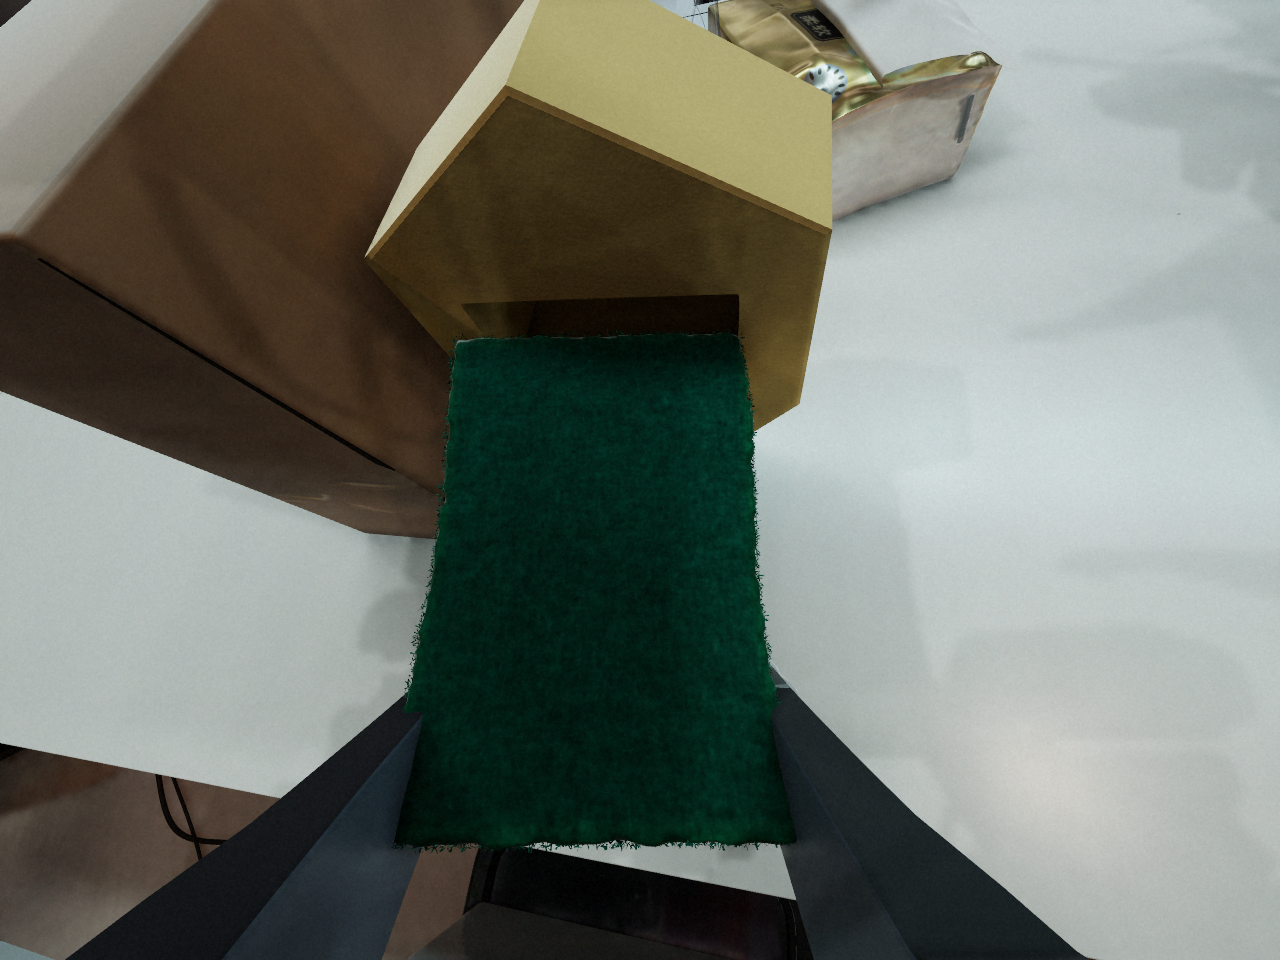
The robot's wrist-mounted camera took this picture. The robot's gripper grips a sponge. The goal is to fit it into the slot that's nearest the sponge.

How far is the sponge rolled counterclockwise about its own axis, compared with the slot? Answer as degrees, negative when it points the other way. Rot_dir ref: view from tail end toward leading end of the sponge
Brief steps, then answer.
Across its leading end, its midline runs from [473, 367] to [732, 362]
Matched to the slot, that would run from [483, 381] to [734, 347]
So it's rolled about 11° clockwise
=> -11
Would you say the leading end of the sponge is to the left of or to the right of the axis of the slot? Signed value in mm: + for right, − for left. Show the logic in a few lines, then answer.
Leading end at [602, 365], slot at [606, 341]
Gap along the axis ≈ 7.7 mm
Pushed straight in, it lands at [607, 341]
Its miss has a component of 1.6 px right
Scale that way ≈ 3.73 px/mm
Offset = 1.6 / 3.73 = 0.4 mm
=> 0.4
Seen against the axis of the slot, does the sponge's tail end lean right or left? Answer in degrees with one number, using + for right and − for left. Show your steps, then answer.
Leading end at [602, 365]
50 mm back along its center line: [599, 551]
If it were straight, that would be at [564, 548]
The difference has a component of 34.8 px right
At about 4.44 px/mm, that's 34.8 / 4.44 = 7.8 mm
Its tail end leans asin(7.8 / 50) = 9° that way, so its leading end points left
=> 9
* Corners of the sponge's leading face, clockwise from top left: [451, 330], [742, 324], [723, 393], [490, 397]
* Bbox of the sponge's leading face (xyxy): [451, 324, 742, 397]
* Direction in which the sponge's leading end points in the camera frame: [-0.01, -0.93, 0.37]
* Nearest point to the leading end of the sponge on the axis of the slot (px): [601, 365]
